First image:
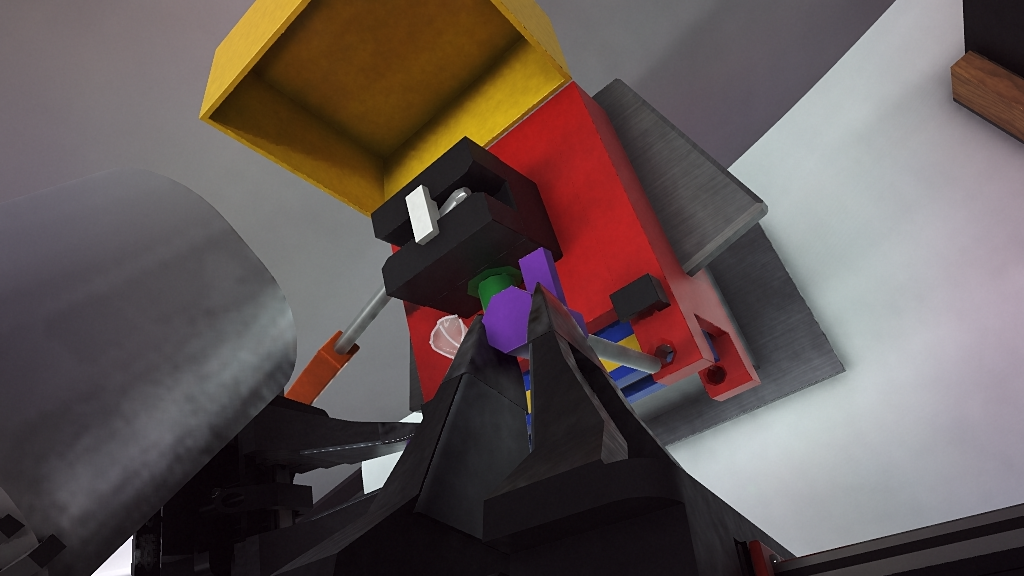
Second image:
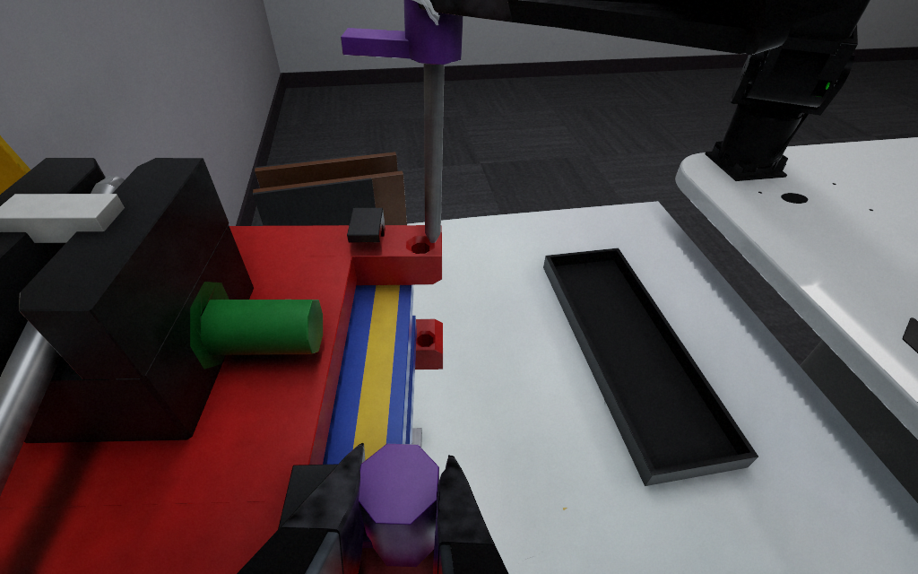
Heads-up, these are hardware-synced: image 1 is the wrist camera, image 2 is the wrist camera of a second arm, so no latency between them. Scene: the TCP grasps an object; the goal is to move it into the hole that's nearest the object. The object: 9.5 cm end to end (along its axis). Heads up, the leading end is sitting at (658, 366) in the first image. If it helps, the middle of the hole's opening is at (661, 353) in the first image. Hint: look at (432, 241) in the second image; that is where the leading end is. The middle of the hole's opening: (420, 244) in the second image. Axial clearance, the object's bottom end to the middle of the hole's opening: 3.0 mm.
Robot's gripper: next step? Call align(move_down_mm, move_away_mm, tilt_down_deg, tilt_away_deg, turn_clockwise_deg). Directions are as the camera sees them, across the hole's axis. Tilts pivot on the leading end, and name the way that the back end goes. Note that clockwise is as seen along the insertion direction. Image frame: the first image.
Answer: align(-5.1, 2.1, -1, 2, 0)
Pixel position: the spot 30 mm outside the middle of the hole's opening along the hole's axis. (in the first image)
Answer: (625, 338)
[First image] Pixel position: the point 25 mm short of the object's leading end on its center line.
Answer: (629, 357)
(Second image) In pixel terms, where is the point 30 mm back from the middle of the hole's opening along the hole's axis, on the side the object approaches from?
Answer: (417, 179)
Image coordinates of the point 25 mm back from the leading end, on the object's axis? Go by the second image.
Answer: (433, 186)
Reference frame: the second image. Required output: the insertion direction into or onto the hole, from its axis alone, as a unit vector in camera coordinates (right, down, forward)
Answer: [-0.02, 0.72, 0.69]
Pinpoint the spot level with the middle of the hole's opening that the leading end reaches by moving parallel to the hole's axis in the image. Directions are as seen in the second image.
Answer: (433, 247)
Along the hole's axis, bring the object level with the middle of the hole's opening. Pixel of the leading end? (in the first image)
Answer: (661, 367)
